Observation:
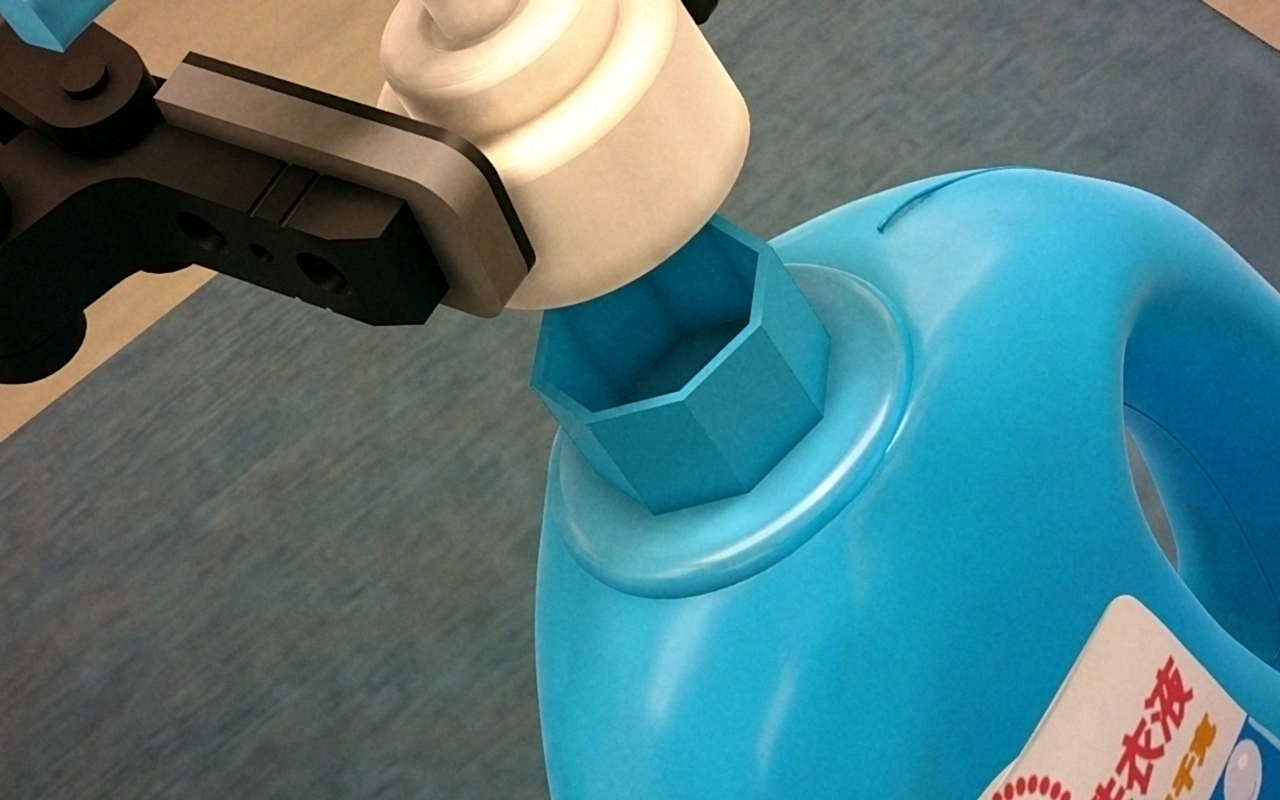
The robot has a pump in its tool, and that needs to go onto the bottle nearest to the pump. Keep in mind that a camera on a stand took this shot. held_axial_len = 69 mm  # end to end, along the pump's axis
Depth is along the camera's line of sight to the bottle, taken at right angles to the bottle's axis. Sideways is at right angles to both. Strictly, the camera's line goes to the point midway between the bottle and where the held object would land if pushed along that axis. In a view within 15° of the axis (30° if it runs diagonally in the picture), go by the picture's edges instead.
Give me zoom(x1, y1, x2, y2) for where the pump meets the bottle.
zoom(340, 0, 1030, 690)
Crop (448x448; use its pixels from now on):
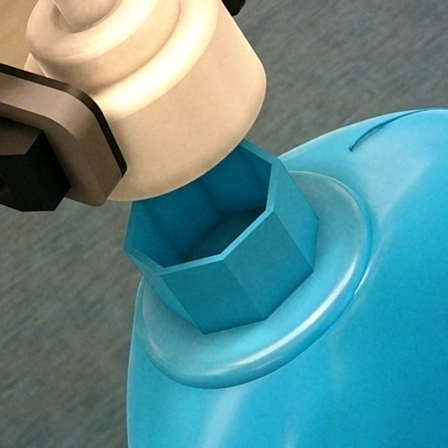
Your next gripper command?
Move the pump 4 mm left and 5 mm towards the camera. Then push it straight on.
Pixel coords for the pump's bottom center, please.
(168, 119)
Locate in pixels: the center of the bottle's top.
(200, 204)
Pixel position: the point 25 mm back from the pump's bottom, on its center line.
(95, 11)
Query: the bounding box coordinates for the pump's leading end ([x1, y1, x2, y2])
[73, 40, 265, 201]
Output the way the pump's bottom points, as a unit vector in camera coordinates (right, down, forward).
[0.45, 0.64, 0.63]
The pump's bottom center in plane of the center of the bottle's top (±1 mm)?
No
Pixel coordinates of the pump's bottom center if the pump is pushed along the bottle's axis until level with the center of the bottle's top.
(208, 177)
